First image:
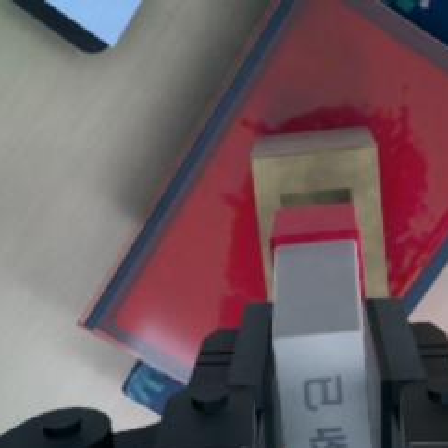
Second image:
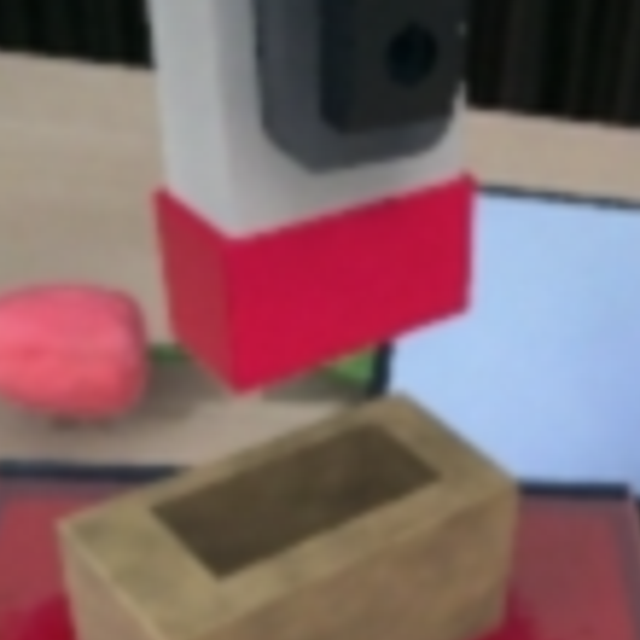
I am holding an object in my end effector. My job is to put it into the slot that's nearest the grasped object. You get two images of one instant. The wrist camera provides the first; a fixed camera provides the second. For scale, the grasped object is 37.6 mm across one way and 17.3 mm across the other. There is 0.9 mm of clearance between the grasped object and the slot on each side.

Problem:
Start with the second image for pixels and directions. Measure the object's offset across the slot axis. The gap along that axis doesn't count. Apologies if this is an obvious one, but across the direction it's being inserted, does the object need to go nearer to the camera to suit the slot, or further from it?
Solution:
nearer

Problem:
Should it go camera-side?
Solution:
Yes.

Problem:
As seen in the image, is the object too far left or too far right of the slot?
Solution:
Too far right

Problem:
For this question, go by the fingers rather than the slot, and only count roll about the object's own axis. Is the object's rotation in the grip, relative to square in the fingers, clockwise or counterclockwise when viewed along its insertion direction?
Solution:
Counterclockwise

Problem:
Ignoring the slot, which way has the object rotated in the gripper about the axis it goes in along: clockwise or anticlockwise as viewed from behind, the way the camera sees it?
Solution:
anticlockwise
